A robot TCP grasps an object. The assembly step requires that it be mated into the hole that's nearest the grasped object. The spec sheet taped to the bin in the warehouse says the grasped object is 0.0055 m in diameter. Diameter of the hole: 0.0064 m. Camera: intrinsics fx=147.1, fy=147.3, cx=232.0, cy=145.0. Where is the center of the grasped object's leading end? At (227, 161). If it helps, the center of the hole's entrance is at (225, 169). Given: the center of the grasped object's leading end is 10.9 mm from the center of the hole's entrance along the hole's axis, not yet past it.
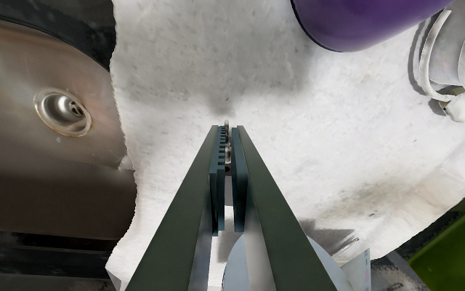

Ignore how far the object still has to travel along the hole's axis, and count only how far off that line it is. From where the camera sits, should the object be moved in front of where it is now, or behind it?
behind

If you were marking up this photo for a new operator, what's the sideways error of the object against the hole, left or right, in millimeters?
Right, 1.6 mm

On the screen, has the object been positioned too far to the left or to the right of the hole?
It has been positioned too far to the right.

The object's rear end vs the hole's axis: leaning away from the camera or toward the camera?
Toward

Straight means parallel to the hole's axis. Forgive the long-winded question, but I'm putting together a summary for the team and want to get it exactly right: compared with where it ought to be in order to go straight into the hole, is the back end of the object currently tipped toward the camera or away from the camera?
Toward

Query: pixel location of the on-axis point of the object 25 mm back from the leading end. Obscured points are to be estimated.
(226, 124)

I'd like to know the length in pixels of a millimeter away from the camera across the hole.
0.9

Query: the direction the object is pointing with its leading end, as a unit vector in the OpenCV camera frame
[0.00, 0.79, 0.61]

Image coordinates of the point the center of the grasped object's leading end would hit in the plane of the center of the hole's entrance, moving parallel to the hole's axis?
(228, 175)
